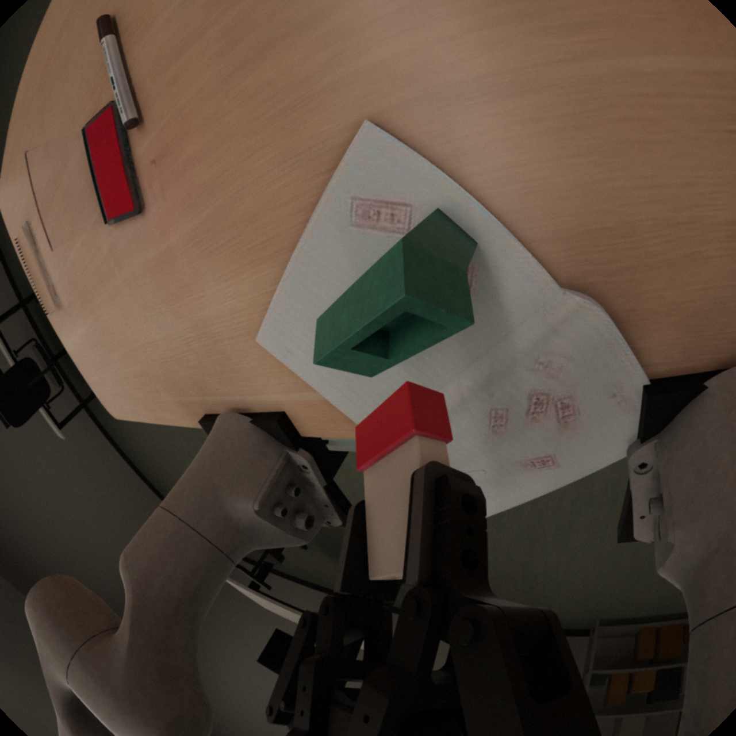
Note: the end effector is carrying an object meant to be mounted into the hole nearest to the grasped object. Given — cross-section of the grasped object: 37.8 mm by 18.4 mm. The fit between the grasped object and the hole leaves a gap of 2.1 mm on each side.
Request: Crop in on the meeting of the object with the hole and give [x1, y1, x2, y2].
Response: [250, 240, 520, 510]
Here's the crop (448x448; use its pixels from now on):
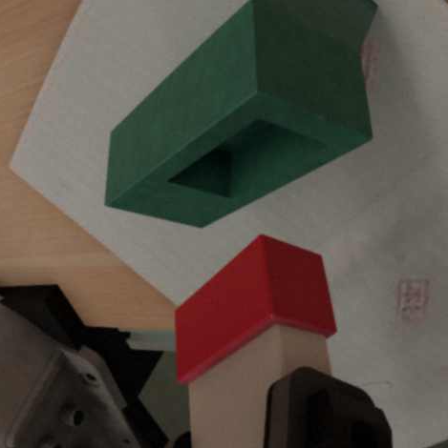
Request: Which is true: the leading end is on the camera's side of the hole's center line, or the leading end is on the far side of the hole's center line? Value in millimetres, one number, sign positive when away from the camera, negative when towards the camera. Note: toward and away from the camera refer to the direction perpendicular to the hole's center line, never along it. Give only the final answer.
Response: 0.5
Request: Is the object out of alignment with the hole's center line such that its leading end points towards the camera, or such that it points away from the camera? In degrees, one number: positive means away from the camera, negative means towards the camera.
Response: 18
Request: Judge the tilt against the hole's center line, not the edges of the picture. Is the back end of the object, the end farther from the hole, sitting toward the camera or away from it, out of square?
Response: Toward the camera
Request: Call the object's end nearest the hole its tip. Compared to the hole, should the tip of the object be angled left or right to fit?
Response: Right.
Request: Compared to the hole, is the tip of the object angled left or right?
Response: Left.
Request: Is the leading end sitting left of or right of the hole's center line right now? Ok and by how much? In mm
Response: 0.2 mm left
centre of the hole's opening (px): [243, 164]
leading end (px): [244, 284]
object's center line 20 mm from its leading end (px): [252, 357]
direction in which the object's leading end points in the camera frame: [-0.05, -0.77, 0.63]
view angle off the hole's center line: 64 deg
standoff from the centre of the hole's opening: 32.4 mm
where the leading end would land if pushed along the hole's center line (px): [242, 164]
